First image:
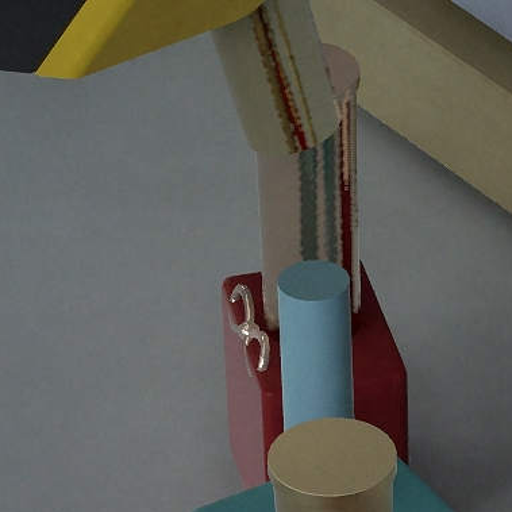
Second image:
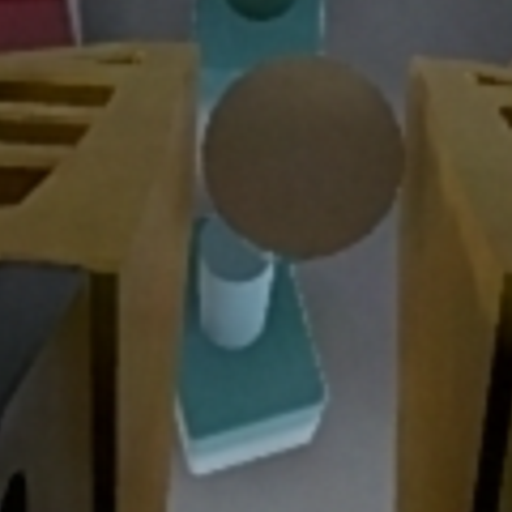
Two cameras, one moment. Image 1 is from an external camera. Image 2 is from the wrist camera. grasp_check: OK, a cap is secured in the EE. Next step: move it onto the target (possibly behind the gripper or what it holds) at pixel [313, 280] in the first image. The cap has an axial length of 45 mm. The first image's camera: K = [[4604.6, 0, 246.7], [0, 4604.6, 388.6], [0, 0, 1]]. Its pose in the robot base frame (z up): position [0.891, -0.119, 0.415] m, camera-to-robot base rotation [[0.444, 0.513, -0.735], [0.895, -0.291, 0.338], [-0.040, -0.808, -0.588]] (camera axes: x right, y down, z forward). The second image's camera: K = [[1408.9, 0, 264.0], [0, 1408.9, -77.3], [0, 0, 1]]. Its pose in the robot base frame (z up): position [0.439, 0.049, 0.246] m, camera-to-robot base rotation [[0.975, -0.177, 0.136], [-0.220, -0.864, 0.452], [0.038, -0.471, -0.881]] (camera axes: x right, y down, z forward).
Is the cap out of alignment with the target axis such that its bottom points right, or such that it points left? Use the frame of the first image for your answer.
Right
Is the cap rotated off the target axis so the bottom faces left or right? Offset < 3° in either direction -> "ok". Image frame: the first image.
Right
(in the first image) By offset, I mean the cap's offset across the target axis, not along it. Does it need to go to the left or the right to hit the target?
right
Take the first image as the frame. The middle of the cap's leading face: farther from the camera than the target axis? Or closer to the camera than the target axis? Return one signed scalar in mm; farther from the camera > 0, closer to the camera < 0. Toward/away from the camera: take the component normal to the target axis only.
-5.2
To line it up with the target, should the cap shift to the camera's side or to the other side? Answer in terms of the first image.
the other side
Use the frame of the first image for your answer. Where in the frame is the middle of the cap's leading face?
[293, 125]
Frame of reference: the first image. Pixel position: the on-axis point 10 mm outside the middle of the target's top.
[310, 216]
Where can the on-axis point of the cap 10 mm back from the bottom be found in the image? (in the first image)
[272, 60]
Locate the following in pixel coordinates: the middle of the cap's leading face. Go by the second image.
[288, 202]
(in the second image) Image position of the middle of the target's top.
[237, 245]
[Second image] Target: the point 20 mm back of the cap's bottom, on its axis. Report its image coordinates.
[293, 184]
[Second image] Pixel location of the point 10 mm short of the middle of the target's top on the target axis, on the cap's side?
[239, 221]
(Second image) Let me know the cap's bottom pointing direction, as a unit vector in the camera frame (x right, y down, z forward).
[-0.01, 0.27, 0.96]
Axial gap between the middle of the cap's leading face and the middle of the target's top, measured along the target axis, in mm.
27.2 mm
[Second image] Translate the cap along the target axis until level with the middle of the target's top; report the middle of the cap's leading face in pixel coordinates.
[276, 269]
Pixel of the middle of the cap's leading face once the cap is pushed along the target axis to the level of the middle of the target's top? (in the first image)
[300, 304]
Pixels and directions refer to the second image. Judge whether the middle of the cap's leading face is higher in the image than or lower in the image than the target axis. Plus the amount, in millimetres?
2.9 mm lower
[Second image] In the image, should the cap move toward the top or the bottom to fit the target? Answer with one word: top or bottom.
top
